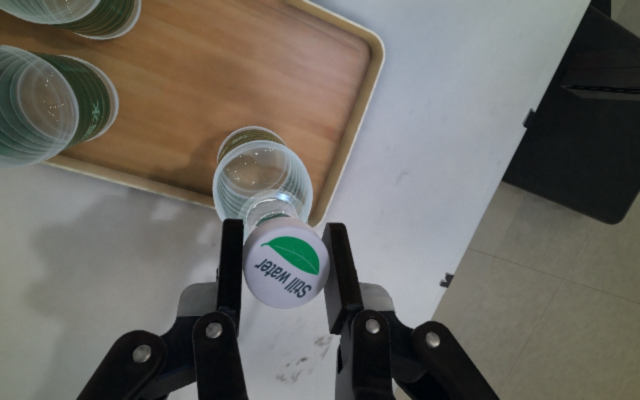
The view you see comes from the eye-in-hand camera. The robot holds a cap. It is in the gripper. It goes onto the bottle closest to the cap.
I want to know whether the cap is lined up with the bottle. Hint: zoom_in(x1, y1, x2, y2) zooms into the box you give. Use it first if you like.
zoom_in(190, 120, 350, 280)
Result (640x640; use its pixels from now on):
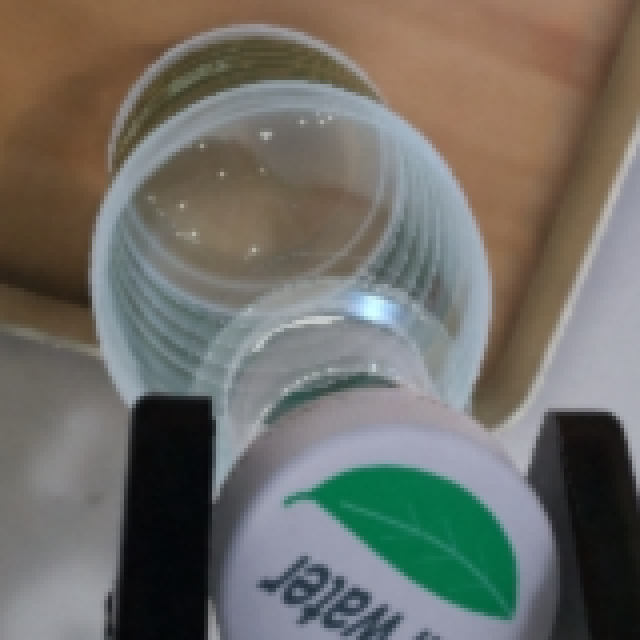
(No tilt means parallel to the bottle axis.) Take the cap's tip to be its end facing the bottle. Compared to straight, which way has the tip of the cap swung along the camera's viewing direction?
Away from the camera
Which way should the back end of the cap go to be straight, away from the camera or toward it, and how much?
Away from the camera, 9 degrees.
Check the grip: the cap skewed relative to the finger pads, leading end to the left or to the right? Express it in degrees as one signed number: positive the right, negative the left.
-1
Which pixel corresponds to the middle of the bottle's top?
(347, 464)
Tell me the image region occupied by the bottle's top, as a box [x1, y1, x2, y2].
[234, 358, 456, 565]
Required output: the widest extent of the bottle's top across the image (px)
226 px
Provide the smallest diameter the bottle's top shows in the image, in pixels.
203 px
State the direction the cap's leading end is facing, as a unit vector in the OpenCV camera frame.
[-0.22, -0.13, 0.97]
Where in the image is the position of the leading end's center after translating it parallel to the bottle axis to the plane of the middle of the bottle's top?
(347, 463)
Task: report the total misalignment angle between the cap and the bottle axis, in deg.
10 deg
